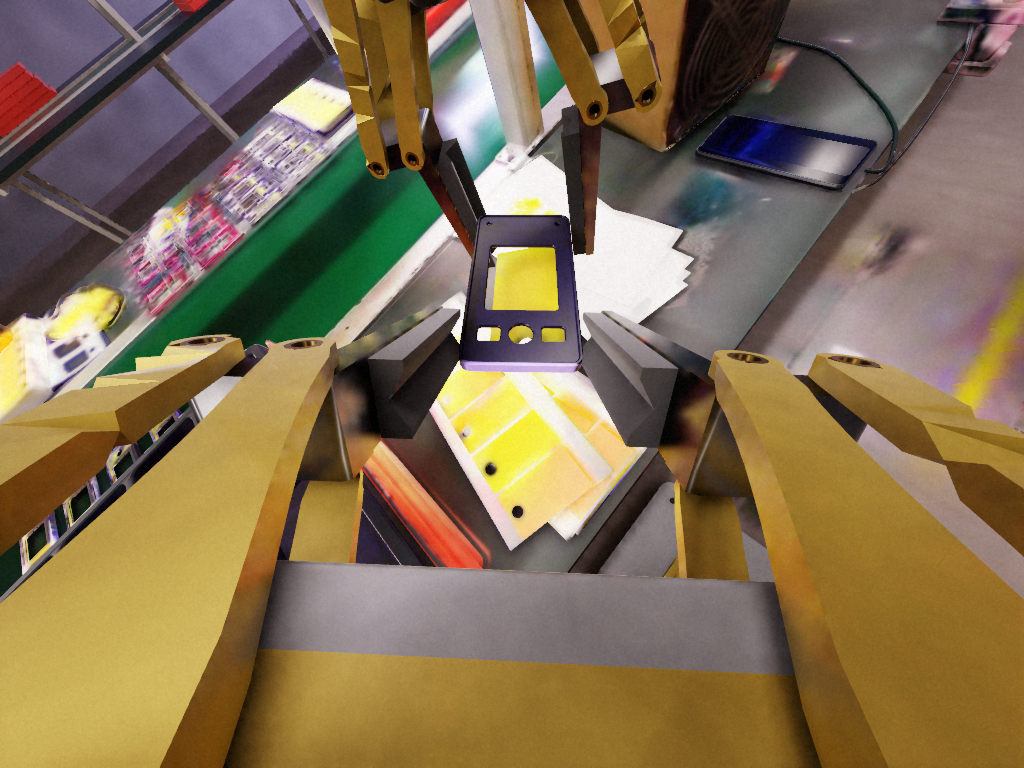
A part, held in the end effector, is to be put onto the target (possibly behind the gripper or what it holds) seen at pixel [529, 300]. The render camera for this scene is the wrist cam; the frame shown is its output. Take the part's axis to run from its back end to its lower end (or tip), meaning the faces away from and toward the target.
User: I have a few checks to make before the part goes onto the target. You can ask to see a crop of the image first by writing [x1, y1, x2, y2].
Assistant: [330, 120, 680, 470]
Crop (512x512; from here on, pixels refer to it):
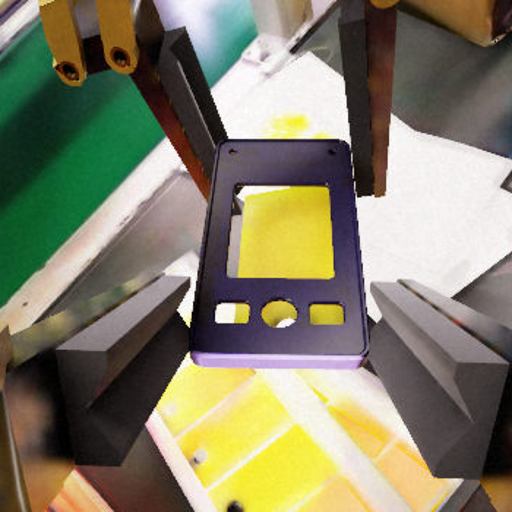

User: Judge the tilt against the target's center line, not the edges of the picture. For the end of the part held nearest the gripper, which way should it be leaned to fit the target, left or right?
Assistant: left

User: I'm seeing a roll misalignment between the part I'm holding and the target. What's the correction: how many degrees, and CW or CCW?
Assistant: 3° CW

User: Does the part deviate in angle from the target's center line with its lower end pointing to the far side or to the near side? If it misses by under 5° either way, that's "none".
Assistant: none

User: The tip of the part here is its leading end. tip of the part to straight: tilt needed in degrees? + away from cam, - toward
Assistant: +3°

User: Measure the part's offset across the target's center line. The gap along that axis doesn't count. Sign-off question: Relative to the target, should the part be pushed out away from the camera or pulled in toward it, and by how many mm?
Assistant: Out away from the camera, 7.5 mm

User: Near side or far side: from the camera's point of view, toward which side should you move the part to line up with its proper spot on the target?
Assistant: Far side

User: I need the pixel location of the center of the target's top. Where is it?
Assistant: x=291, y=263

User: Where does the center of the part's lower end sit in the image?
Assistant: x=280, y=243

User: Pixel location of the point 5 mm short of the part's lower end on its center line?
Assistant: x=280, y=232

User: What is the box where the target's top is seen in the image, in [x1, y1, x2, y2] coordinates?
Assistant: [229, 177, 350, 358]

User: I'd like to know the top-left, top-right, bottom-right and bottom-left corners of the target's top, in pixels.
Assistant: x=244, y=195, x=348, y=177, x=350, y=350, x=229, y=358

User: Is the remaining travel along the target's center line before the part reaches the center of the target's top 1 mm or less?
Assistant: No

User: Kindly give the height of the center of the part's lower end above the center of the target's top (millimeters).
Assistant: 21.5 mm

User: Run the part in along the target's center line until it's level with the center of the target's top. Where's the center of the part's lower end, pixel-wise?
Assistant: x=293, y=279

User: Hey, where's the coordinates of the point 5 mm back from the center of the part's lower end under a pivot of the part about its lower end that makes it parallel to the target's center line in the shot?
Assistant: x=277, y=234

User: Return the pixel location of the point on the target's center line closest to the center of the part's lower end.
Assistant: x=278, y=227
